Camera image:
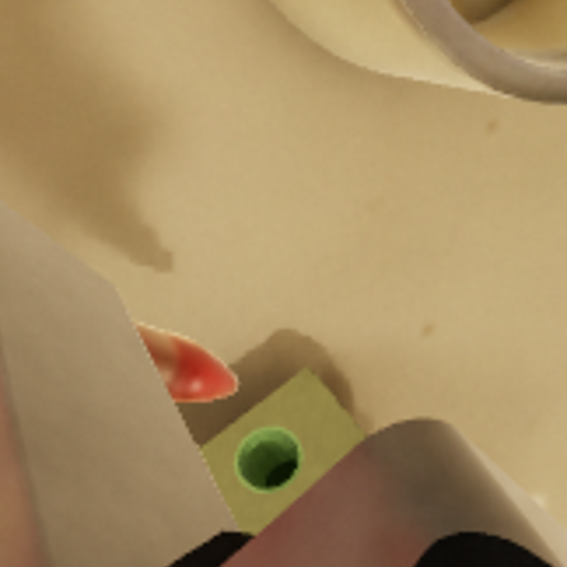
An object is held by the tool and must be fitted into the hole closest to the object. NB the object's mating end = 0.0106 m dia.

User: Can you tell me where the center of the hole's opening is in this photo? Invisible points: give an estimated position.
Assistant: (268, 459)

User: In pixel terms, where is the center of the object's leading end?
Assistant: (227, 384)

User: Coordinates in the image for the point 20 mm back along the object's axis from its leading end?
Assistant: (176, 369)

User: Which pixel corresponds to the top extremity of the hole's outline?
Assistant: (267, 429)

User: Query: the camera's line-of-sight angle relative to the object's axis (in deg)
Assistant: 25 degrees

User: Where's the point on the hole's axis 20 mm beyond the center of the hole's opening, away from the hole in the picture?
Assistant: (239, 425)

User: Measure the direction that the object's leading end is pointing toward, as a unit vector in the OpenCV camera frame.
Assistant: [0.43, 0.19, 0.89]

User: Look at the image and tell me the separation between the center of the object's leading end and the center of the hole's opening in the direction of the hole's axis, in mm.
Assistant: 32.0 mm

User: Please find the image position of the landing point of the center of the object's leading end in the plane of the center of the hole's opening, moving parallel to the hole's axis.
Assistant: (274, 444)

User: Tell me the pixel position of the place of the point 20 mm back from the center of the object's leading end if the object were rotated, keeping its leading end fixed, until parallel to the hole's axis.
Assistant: (188, 334)

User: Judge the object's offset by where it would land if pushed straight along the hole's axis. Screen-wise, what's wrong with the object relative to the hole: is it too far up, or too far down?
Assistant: It's too far up on the screen.

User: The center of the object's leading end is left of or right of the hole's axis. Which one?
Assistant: Right

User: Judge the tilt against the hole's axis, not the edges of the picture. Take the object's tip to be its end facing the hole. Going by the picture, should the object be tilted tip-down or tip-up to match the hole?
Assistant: tip-down

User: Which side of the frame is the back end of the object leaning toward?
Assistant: Left
